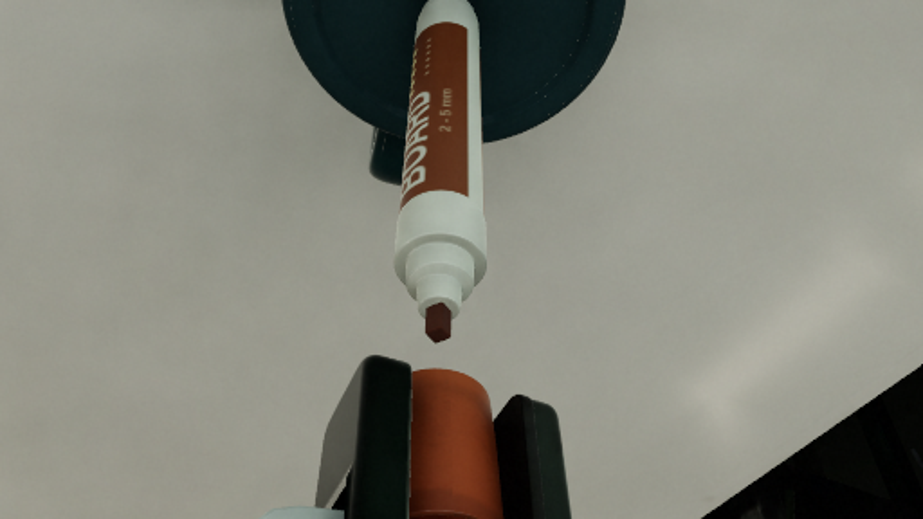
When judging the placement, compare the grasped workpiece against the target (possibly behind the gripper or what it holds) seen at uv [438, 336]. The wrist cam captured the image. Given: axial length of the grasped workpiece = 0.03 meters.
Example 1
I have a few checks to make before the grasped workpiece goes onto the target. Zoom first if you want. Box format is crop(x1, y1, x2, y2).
crop(280, 239, 560, 519)
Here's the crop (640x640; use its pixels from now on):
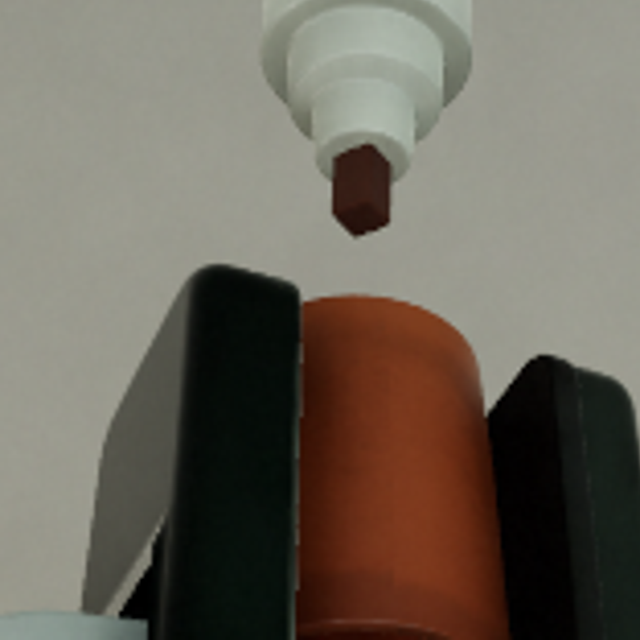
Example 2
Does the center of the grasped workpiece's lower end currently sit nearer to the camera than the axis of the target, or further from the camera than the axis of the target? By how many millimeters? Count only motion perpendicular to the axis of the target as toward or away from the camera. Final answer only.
0.1 mm nearer
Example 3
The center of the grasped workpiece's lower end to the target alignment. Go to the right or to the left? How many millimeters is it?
0.2 mm right
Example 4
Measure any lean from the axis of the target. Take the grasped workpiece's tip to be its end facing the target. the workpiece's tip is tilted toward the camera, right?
no
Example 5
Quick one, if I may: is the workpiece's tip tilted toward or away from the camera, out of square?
Away
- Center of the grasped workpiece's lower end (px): (353, 378)
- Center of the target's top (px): (361, 221)
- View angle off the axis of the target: 51°
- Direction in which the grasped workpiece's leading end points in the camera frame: [-0.03, -0.64, 0.77]
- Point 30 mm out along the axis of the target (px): (349, 579)
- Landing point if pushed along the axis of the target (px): (358, 219)
